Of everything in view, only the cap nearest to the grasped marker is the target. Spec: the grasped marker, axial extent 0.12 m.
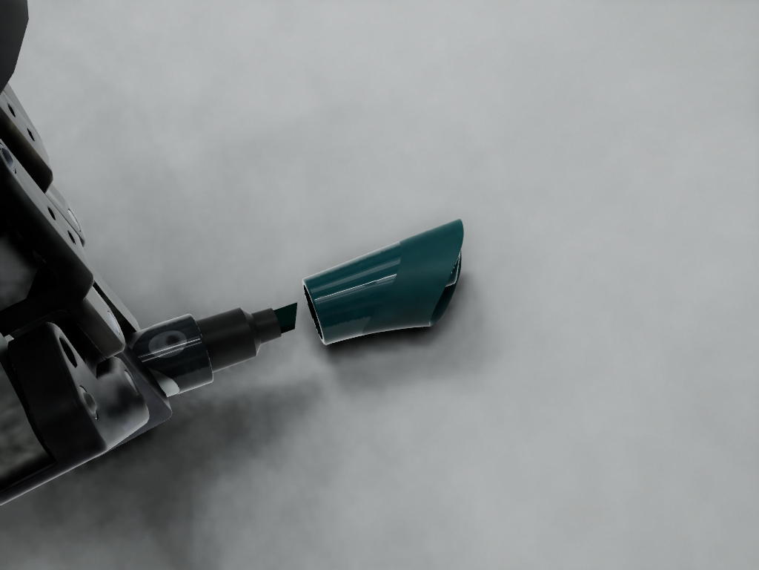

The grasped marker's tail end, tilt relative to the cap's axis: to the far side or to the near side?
Near side
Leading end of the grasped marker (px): (299, 311)
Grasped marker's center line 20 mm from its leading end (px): (217, 338)
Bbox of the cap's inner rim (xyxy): [303, 284, 322, 339]
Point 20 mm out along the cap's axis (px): (231, 339)
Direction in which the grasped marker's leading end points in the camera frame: [0.92, -0.31, 0.23]
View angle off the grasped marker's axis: 79°
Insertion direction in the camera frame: [0.94, -0.32, 0.12]
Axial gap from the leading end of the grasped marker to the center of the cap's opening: 3.3 mm
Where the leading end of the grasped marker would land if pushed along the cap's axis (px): (312, 306)
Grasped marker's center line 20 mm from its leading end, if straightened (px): (216, 339)
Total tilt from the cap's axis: 6°
